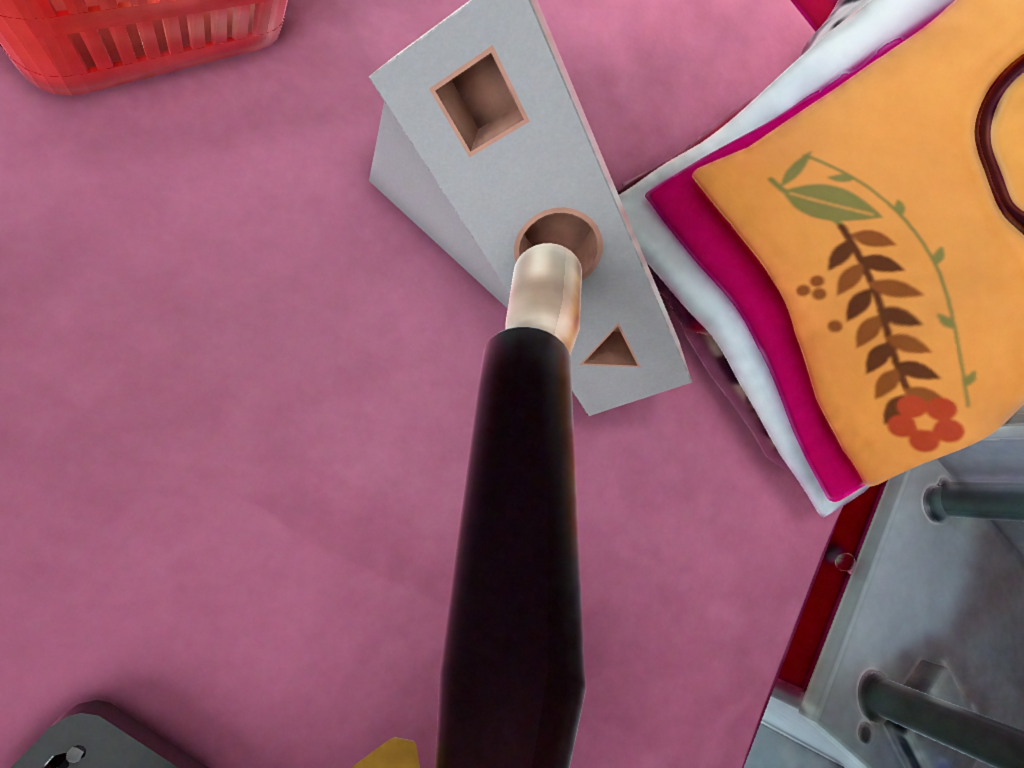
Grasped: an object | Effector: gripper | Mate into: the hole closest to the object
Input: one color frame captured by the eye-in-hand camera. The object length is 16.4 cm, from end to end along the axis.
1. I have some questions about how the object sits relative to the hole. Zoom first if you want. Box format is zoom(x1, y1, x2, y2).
zoom(410, 130, 780, 500)
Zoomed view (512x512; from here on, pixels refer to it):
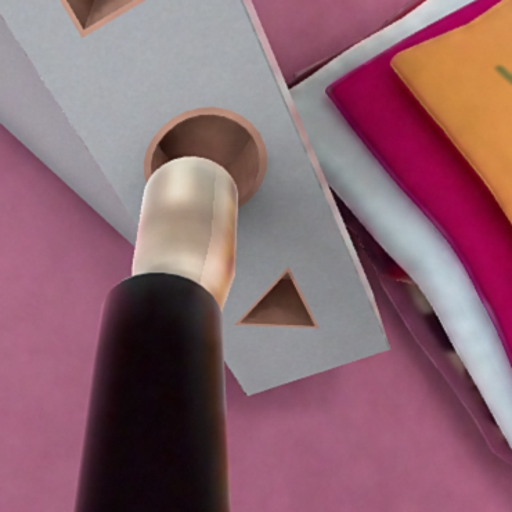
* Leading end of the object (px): (190, 196)
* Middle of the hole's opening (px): (204, 166)
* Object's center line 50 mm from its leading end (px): (187, 333)
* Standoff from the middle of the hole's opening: 15.7 mm
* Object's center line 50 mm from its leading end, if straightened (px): (189, 327)
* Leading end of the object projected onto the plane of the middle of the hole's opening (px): (190, 166)

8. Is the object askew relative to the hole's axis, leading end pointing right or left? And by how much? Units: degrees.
0°

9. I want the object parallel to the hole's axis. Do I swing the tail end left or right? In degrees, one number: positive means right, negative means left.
0

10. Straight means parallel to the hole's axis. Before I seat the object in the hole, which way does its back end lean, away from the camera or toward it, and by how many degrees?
Away from the camera, by 2 degrees.
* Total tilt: 2°
